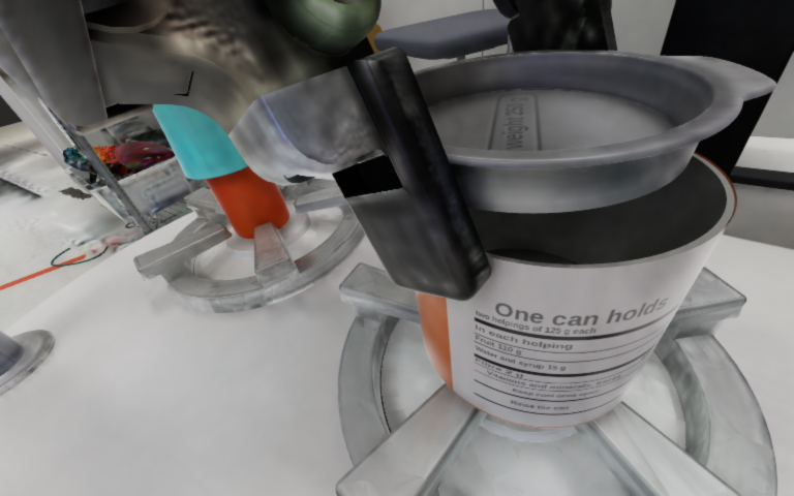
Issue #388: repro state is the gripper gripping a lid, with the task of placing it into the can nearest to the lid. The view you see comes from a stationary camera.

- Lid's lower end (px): (515, 134)
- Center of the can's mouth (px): (540, 172)
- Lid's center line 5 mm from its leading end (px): (517, 110)
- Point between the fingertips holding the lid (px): (536, 213)
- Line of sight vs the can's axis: 64 degrees
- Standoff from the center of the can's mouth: 8 mm
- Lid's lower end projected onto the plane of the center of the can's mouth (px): (512, 169)
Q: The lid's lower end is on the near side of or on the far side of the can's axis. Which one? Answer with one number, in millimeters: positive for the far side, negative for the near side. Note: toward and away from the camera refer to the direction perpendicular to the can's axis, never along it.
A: 1
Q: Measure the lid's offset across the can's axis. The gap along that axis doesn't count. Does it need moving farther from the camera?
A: No.
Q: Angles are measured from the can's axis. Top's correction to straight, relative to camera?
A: 2° away from the camera.
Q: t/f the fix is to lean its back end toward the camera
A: false
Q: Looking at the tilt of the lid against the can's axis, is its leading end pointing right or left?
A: Left
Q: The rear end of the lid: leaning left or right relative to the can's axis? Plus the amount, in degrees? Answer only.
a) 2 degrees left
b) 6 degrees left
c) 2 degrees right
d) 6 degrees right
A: c
